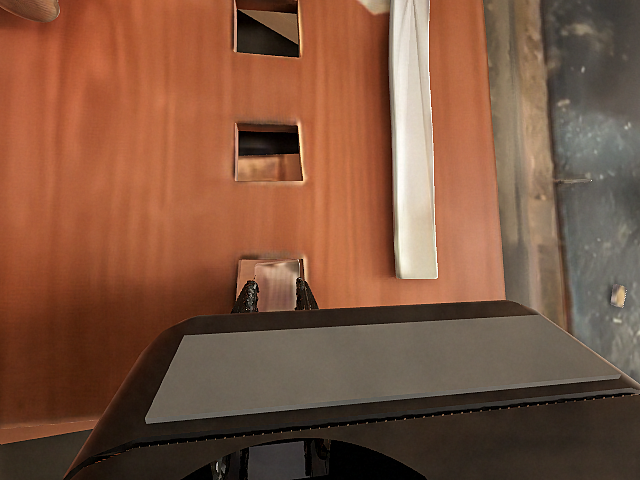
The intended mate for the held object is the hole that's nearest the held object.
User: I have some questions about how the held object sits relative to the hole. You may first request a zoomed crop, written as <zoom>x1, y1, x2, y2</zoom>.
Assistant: <zoom>200, 220, 360, 380</zoom>
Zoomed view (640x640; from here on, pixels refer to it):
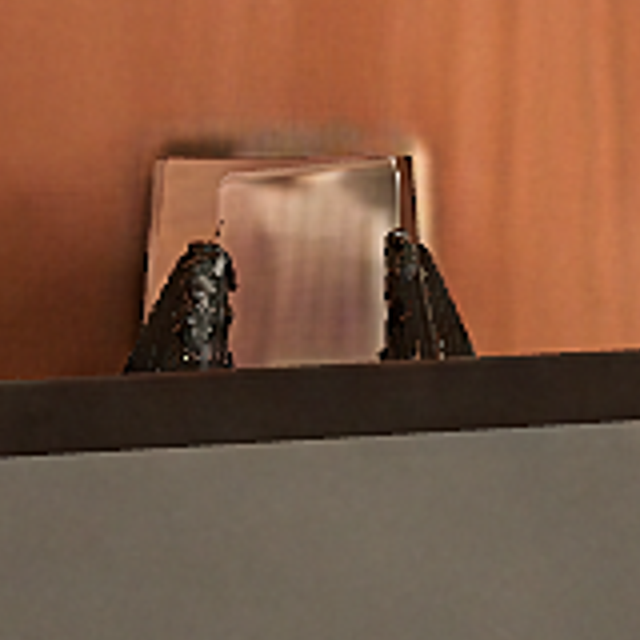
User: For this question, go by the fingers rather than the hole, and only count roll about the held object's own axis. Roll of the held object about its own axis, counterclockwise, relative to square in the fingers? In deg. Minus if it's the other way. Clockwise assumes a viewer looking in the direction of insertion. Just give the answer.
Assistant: 1
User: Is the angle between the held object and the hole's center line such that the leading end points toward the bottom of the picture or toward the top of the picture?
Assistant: Up
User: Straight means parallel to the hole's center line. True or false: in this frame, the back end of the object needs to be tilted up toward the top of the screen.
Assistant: True
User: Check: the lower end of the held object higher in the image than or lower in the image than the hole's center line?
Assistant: Lower
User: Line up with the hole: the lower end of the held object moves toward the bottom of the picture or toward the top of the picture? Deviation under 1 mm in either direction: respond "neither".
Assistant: Up
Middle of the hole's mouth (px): [283, 274]
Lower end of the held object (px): [307, 292]
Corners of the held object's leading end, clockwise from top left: [211, 162], [395, 156], [399, 415], [220, 426]
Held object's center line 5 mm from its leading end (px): [306, 304]
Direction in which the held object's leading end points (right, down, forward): [-0.13, -0.11, 0.99]
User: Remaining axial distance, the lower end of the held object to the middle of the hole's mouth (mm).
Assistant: Hard to tell when looking along the axis: probably 2 to 18 mm. A look from the side would help.
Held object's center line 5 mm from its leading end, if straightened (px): [307, 297]
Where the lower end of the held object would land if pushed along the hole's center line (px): [307, 288]
